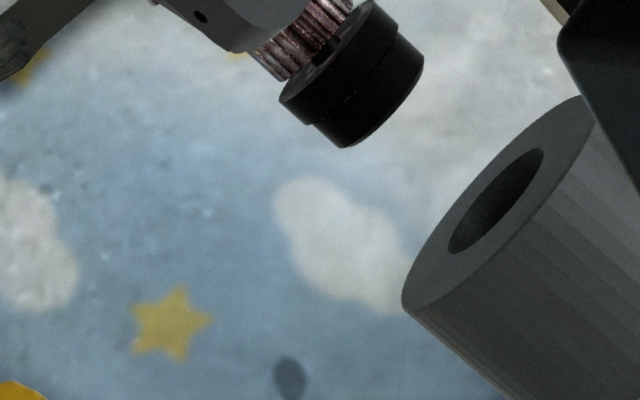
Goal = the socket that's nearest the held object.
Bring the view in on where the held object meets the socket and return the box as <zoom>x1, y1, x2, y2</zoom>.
<zoom>230, 0, 620, 390</zoom>
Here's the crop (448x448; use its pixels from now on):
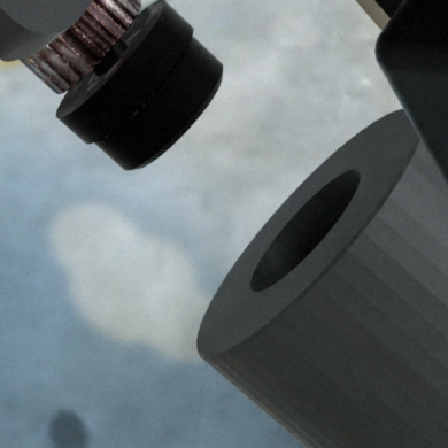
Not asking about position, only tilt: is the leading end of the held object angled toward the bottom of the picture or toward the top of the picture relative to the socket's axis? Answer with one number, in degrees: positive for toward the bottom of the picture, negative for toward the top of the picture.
1
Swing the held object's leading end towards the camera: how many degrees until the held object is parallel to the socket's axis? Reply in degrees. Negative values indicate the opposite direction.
4
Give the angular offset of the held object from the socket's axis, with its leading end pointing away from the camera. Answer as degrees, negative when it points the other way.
4
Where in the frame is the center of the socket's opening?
(304, 230)
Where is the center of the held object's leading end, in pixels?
(177, 120)
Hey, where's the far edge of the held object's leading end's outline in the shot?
(166, 110)
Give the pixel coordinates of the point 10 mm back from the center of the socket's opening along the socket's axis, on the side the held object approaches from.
(264, 195)
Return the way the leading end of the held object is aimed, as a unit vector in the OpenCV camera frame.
[0.73, 0.65, 0.22]
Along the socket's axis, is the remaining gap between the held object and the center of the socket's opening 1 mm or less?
no
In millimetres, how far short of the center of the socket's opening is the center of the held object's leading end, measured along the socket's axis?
31.6 mm
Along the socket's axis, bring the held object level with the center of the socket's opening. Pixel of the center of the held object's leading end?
(303, 231)
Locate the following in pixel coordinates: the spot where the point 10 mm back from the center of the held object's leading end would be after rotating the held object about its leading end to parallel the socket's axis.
(136, 84)
